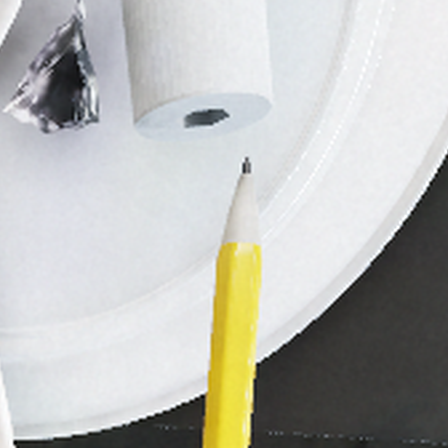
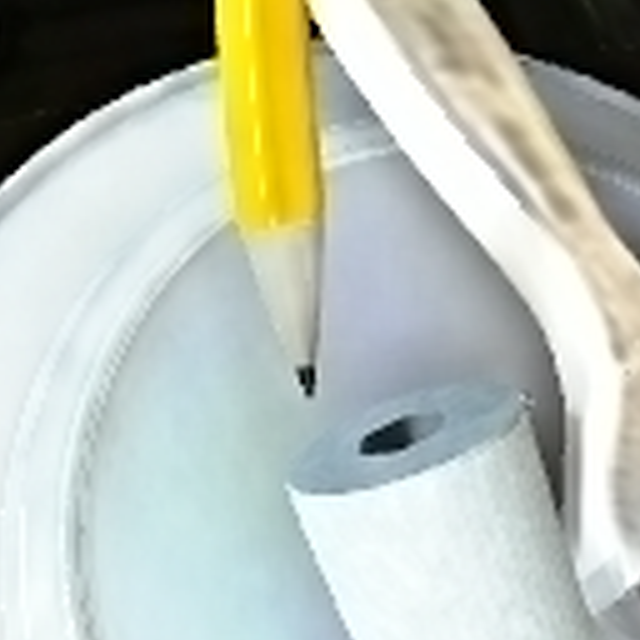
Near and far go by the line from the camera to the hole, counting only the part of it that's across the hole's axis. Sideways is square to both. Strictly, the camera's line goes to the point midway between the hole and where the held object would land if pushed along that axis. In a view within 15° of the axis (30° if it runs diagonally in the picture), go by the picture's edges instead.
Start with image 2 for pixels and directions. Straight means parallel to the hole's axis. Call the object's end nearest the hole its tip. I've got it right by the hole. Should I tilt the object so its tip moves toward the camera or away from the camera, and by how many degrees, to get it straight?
Tip away from the camera, 5°
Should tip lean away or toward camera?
away
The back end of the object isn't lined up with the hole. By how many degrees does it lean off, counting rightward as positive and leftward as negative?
+9°
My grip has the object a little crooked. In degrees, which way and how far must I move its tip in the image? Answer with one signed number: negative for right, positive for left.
-9°
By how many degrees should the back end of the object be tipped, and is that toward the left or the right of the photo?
9°, toward the left.
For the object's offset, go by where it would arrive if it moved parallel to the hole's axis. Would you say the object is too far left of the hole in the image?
Yes
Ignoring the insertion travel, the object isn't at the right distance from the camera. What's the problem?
It's too close to the camera.
